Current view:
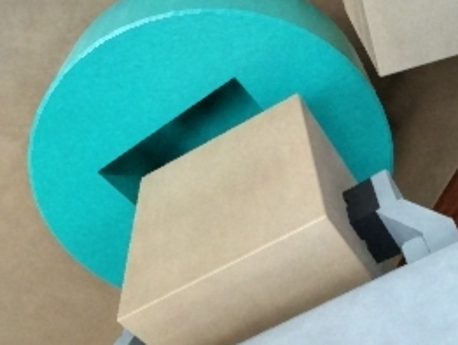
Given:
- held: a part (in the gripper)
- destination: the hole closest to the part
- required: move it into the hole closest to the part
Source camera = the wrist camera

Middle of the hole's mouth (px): (218, 181)
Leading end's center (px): (263, 192)
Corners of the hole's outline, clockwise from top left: (96, 171), (234, 76), (331, 189), (205, 268)
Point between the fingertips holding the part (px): (267, 245)
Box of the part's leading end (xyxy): [140, 91, 374, 276]
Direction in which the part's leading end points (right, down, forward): [-0.14, -0.54, 0.83]
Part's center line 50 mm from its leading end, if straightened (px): (272, 300)
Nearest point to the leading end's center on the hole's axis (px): (217, 205)
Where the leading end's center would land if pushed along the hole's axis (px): (261, 168)
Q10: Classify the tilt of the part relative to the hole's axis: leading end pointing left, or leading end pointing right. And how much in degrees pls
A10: Left, 1°
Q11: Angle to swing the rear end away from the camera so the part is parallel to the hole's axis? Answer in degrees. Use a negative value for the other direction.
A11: -3
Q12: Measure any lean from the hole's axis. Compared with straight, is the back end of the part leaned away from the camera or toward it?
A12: Away from the camera
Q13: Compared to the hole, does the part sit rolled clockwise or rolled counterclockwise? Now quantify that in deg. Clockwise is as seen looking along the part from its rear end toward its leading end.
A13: Clockwise, 5°
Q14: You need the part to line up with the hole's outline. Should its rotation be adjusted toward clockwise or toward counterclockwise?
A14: It should be adjusted toward counterclockwise.
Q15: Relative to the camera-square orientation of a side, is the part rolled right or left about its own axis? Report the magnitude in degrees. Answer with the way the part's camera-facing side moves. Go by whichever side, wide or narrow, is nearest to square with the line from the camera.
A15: Left, 26°
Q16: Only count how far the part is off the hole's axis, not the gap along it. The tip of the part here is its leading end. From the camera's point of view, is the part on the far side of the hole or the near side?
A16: The near side
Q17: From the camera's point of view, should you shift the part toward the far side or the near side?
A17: The far side
